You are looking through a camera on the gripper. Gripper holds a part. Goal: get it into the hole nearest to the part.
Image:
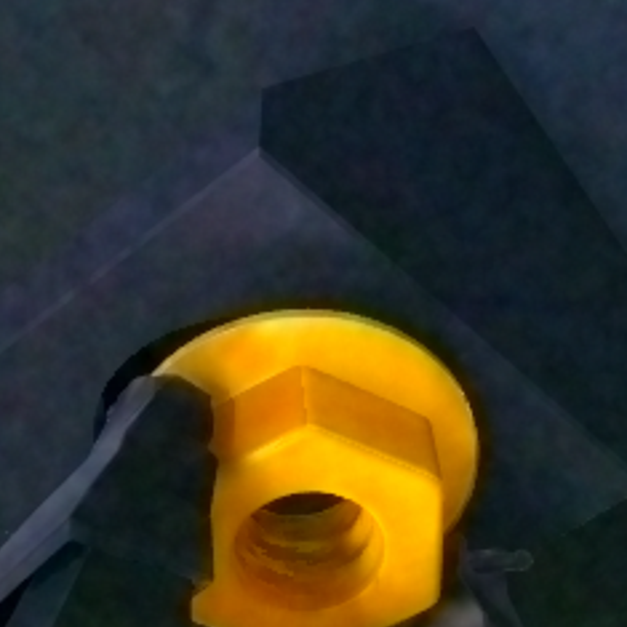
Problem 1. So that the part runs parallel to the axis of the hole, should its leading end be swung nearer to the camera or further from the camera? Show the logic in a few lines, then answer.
If it were straight, the part would be seen about 46° from end-on
It's seen about 40° from end-on
Its back end leans 46 - 40 = 6° nearer to the camera, so its leading end points further from the camera
Answer: nearer
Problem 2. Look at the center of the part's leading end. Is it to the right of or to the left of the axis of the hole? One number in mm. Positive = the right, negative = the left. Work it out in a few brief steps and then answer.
Leading end at (297, 459), hole at (258, 443)
Gap along the axis ≈ 17.1 mm
Pushed straight in, it lands at (300, 336)
Its miss has a component of 37.8 px to the right
Scale that way ≈ 9.36 px/mm
Offset = 37.8 / 9.36 = 4.0 mm
Answer: 4.0
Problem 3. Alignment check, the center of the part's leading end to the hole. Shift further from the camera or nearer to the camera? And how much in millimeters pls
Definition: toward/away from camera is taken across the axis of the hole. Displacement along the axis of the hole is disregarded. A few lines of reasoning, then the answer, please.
Leading end at (297, 459), hole at (258, 443)
Gap along the axis ≈ 17.1 mm
Pushed straight in, it lands at (300, 336)
Its miss has a component of 108.3 px nearer to the camera
Scale that way ≈ 6.92 px/mm
Offset = 108.3 / 6.92 = 15.7 mm
Answer: further, 15.7 mm
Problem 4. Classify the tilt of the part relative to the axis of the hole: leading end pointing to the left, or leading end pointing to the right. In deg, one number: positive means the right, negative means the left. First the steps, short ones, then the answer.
Leading end at (297, 459)
10 mm back along its center line: (306, 532)
If it were straight, that would be at (296, 541)
The difference has a component of 9.6 px to the right
At about 11.08 px/mm, that's 9.6 / 11.08 = 0.9 mm
Its back end leans asin(0.9 / 10) = 5° that way, so its leading end points to the left
Answer: -5
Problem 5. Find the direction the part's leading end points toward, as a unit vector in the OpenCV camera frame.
[-0.04, -0.41, 0.91]
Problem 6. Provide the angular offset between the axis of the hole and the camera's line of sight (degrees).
46°
